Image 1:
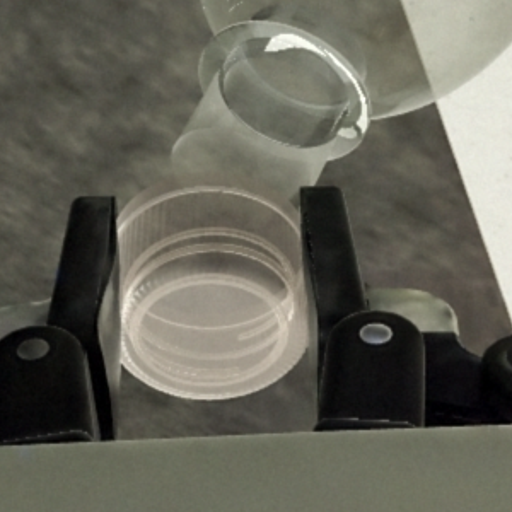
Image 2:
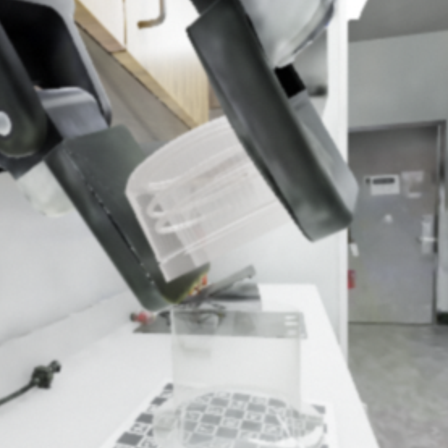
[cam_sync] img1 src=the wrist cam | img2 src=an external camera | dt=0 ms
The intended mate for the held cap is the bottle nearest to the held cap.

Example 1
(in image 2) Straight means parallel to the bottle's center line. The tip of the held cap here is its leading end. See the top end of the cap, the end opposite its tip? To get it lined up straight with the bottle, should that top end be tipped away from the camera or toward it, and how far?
Toward the camera, 3 degrees.

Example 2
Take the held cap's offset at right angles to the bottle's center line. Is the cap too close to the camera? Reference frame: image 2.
No.

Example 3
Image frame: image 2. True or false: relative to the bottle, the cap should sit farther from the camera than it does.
False

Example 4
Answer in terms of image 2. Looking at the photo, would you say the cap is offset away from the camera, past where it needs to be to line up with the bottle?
Yes

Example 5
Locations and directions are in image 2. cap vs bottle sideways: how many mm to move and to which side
1.5 mm, left

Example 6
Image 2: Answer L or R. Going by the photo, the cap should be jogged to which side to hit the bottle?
L

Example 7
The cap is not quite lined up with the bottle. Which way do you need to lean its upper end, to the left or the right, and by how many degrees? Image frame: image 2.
To the right, 25°
